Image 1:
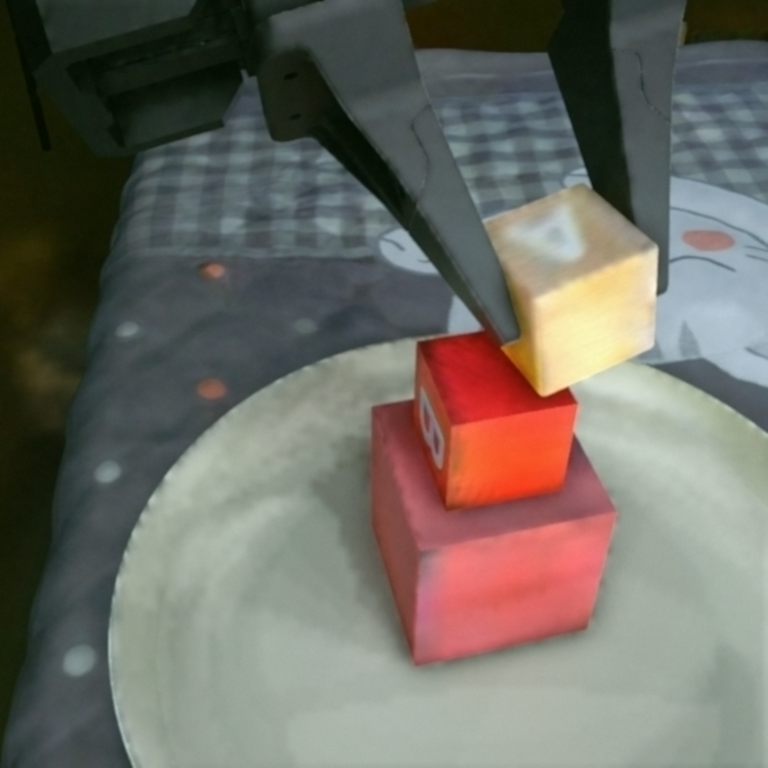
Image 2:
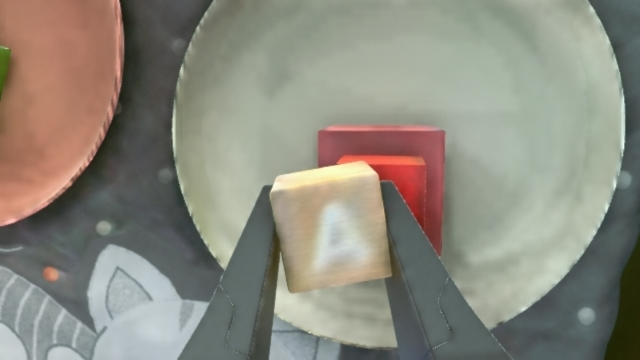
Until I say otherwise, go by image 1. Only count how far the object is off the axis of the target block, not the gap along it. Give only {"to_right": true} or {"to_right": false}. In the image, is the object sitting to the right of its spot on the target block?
{"to_right": true}
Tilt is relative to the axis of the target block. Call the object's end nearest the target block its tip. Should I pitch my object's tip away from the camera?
No.
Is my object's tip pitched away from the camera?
Yes.
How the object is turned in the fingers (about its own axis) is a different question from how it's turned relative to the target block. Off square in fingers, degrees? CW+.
-8°
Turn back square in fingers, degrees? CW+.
+8°
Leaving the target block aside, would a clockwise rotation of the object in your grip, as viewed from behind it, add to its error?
No
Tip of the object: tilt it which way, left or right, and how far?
9° to the left
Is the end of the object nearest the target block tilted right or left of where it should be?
right
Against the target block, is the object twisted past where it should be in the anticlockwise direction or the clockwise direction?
anticlockwise
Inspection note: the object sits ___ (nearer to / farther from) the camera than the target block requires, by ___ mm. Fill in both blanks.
Farther from, 6.7 mm
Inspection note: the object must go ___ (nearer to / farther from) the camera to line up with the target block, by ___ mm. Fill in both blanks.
Nearer to, 6.7 mm
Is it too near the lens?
No
